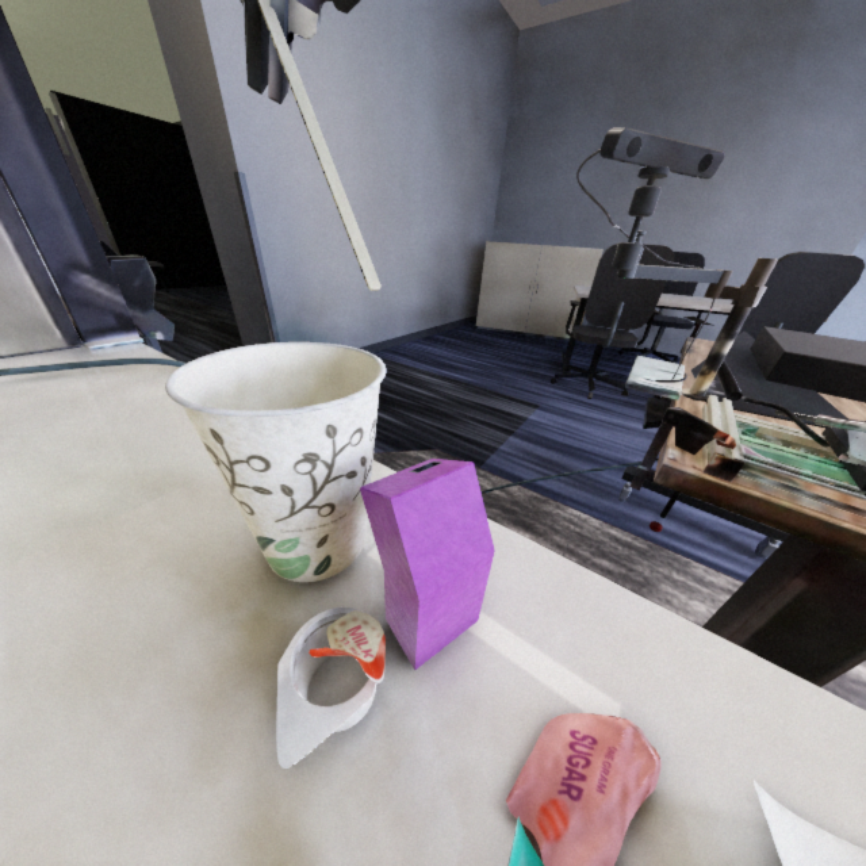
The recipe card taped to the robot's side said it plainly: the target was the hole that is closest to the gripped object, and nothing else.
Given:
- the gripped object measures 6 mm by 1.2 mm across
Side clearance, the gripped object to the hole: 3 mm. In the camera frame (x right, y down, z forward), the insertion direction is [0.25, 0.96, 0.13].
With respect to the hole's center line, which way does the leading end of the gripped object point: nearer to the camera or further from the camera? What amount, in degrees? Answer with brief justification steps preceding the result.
If it were straight, the gripped object would be seen about 108° from end-on
It's seen about 117° from end-on
Its rear end leans 117 - 108 = 9° further from the camera, so its leading end points nearer to the camera
So: 9° nearer
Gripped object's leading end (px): (375, 289)
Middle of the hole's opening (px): (426, 466)
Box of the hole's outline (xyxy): [411, 462, 440, 472]
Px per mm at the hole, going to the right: 2.2
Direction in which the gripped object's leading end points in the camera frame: [0.36, 0.93, -0.03]
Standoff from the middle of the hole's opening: 79.0 mm
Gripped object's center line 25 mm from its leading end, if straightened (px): (359, 227)
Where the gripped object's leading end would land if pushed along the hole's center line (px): (422, 468)
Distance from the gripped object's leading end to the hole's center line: 1.6 mm
